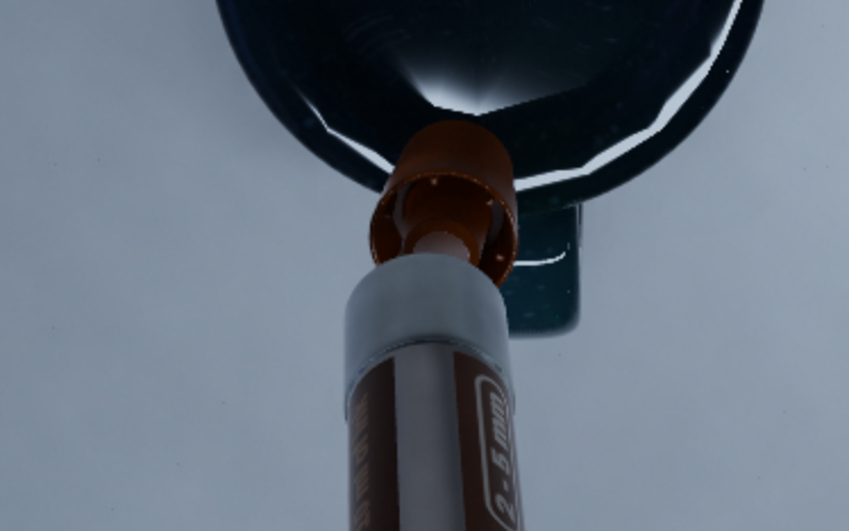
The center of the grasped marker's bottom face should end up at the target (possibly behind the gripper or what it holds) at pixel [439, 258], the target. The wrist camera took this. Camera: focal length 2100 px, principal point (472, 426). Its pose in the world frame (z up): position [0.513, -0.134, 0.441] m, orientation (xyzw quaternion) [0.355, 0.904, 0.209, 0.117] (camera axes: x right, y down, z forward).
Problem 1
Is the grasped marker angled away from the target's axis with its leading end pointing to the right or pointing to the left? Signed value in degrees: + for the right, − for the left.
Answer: -8

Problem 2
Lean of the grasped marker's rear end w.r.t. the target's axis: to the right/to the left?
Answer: right

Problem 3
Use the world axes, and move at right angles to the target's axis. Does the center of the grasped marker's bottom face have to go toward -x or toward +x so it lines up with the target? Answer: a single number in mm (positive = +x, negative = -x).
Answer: 0

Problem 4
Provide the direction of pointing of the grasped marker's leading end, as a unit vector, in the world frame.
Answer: [-0.05, -0.22, -0.98]

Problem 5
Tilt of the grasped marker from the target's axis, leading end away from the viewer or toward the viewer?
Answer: toward

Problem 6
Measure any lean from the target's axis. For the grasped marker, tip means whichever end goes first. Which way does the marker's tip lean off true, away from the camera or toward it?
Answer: Toward

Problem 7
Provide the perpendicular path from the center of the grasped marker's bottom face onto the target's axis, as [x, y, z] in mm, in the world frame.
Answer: [-0.3, 0.2, 0.0]

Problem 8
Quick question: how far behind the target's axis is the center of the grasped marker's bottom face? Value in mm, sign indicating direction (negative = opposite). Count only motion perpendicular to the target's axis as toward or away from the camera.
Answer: 0
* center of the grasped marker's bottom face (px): (424, 319)
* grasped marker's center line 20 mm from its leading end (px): (431, 432)
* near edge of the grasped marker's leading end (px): (440, 252)
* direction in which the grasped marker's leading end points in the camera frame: [-0.05, -0.62, 0.78]

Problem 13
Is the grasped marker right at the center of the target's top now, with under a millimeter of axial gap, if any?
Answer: no
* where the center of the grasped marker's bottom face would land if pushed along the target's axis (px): (437, 259)
